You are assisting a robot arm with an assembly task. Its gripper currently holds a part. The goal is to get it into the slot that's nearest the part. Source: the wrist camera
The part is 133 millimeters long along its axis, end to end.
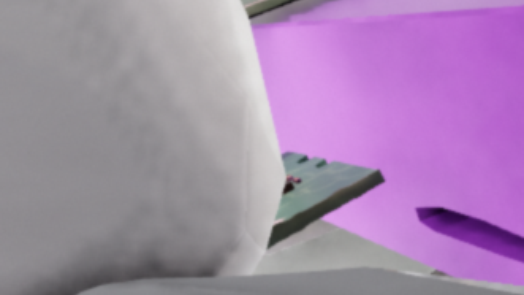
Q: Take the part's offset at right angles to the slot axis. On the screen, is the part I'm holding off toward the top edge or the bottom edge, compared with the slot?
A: top
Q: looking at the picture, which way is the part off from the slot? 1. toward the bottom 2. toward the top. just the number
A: 2
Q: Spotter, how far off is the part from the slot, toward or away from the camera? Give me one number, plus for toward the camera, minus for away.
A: -3.5 mm
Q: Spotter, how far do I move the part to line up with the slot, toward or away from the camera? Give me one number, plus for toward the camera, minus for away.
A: +3.5 mm
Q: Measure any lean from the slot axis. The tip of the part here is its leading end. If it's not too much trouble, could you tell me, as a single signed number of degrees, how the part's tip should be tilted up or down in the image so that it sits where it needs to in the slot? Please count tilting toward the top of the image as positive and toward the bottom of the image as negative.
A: -9°
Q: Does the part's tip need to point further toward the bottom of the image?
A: Yes
